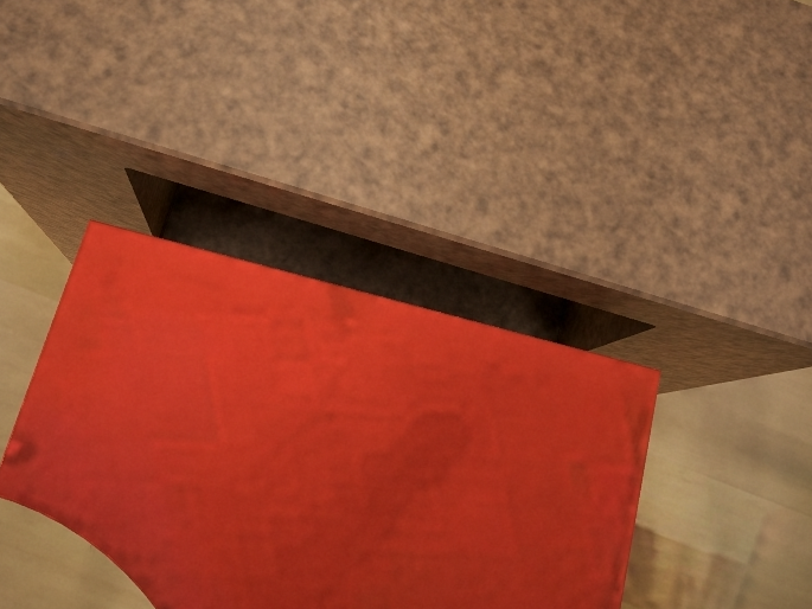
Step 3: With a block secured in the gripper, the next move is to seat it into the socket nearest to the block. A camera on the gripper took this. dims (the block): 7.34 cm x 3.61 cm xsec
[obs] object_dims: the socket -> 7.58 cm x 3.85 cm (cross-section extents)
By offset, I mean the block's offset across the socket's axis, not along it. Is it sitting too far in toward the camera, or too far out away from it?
Too far in toward the camera
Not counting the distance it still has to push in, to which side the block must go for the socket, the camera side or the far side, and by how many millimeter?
To the far side, 8.4 mm.
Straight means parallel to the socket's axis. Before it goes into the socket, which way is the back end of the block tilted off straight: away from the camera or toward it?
The back end is tilted 2° away from the camera.
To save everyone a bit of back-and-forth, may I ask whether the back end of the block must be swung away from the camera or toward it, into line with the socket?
Toward
